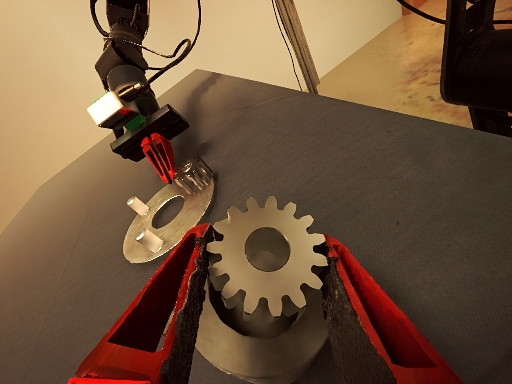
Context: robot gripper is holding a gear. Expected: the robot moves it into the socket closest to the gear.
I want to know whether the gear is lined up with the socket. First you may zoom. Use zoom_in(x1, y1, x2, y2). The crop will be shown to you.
zoom_in(170, 200, 340, 370)
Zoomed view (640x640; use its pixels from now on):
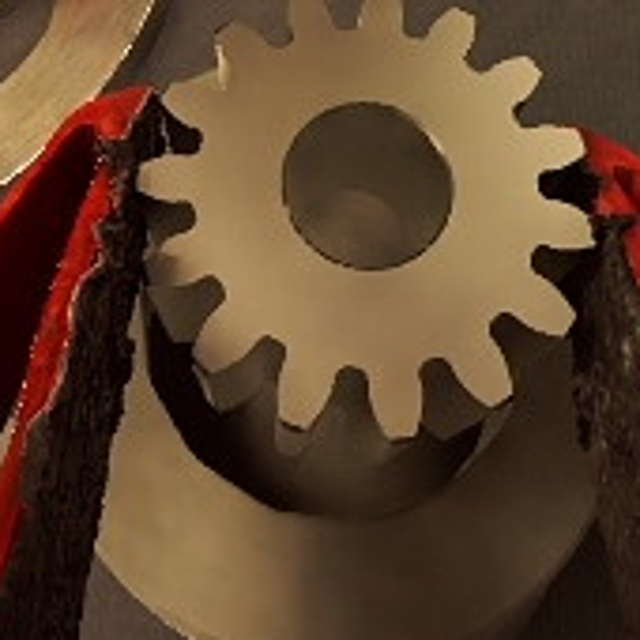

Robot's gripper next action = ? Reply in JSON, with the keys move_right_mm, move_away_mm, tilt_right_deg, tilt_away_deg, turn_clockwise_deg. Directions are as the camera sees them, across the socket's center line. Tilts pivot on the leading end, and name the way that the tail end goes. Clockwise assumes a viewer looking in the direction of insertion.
{"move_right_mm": 0.2, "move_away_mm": -0.7, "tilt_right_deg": 0, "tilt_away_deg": 6, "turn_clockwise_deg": 0}

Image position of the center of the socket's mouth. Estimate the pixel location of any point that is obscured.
(336, 296)

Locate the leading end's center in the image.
(347, 255)

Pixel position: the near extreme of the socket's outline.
(270, 508)

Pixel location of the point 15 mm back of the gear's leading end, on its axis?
(358, 215)

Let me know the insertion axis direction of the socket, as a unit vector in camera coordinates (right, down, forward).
[-0.09, 0.62, 0.78]

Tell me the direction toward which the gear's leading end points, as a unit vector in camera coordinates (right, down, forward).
[-0.05, 0.53, 0.84]

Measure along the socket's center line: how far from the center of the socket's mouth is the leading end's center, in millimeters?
11.9 mm

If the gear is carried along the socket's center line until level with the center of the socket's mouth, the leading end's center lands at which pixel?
(336, 290)
